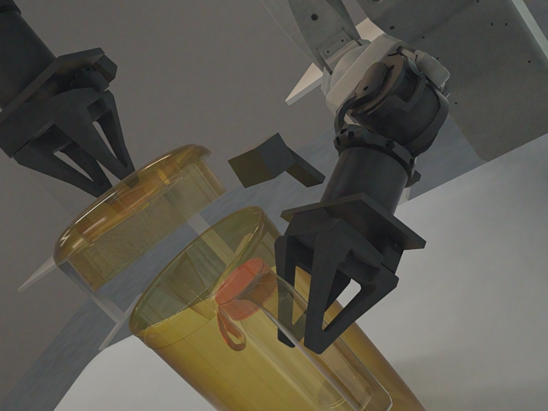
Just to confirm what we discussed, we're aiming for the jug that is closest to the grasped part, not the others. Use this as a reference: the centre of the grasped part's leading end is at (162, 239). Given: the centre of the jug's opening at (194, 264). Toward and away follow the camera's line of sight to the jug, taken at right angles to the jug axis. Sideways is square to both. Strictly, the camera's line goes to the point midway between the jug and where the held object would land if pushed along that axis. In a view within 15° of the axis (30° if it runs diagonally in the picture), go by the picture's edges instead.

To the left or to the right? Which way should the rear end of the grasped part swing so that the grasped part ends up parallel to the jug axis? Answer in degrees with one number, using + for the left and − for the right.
5.2
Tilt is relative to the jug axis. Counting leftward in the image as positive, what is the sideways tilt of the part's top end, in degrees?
-5.2°
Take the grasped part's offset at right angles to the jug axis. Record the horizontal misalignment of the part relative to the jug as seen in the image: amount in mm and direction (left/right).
5.4 mm left
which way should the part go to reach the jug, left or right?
right
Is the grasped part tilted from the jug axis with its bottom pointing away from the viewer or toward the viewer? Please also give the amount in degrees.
Toward, 9.8 degrees
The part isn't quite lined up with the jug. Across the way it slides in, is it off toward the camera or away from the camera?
toward
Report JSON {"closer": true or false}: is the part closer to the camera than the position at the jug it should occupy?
{"closer": true}
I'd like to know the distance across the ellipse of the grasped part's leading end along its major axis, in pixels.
167 px
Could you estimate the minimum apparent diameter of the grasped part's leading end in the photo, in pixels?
2 px
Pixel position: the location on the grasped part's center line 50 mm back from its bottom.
(123, 191)
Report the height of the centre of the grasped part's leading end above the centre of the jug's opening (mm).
37.0 mm
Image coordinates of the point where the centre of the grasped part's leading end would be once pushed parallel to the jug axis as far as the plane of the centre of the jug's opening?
(192, 271)
